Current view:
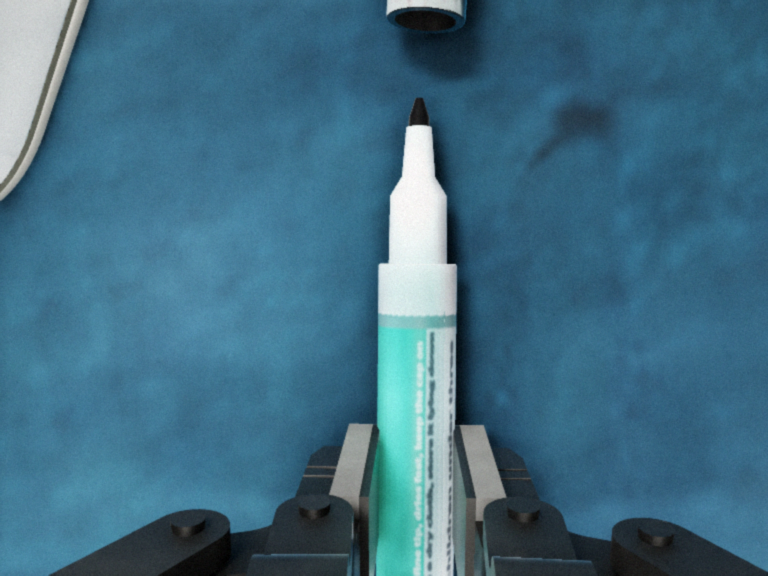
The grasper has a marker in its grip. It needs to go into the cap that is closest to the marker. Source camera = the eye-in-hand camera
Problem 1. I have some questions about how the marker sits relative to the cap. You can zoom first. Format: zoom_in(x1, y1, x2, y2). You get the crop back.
zoom_in(290, 0, 630, 340)
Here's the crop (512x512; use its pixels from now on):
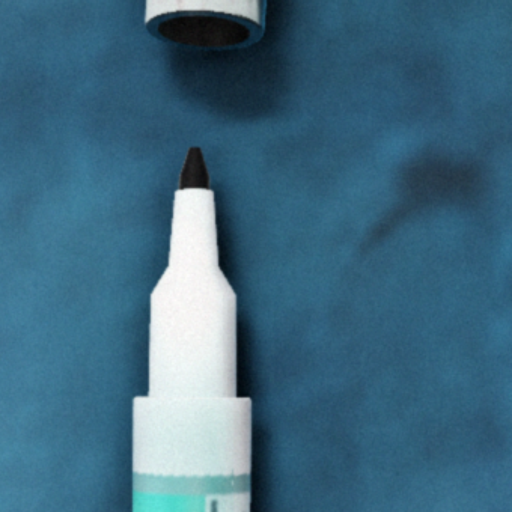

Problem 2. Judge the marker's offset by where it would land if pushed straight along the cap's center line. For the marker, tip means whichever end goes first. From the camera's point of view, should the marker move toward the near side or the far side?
Toward the near side.

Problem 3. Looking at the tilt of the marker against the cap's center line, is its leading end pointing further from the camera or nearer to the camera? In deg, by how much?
0°

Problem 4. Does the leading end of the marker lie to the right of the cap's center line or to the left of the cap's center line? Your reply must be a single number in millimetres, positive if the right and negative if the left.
-0.1

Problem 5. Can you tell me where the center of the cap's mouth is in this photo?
[203, 31]

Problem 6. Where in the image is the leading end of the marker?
[194, 148]

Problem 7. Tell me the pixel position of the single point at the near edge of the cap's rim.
[205, 15]

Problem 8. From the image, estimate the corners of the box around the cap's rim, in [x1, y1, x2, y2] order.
[157, 15, 250, 46]

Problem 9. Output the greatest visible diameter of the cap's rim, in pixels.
93

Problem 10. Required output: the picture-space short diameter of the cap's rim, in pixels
31

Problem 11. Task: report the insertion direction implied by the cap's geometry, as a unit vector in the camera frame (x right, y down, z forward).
[0.07, -1.00, -0.04]

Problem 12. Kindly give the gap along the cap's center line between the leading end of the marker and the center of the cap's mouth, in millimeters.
15.0

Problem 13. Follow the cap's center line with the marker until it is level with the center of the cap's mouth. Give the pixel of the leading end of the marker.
[202, 36]
